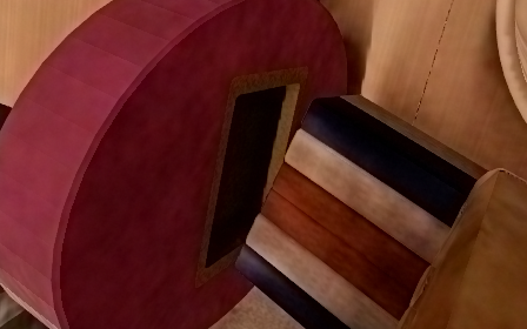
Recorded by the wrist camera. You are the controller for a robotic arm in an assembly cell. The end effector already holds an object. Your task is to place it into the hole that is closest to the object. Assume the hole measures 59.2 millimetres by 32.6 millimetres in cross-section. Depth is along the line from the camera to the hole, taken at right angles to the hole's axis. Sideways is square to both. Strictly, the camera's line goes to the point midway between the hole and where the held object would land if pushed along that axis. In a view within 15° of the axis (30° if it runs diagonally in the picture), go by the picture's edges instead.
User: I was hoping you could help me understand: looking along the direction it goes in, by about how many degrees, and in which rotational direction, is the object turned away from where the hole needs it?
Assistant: 6° clockwise
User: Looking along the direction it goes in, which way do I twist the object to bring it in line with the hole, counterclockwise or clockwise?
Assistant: Twist it 6° counterclockwise.
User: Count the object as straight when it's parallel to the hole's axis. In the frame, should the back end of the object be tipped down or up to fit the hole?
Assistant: up
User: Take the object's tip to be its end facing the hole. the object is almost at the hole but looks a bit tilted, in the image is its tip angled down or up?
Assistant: its tip is angled up.
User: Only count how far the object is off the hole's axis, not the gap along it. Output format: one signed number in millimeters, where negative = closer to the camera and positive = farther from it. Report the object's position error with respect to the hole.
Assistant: -6.2
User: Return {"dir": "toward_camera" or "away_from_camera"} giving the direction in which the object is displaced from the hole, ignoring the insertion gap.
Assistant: {"dir": "toward_camera"}
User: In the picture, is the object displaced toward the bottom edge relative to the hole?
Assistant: No
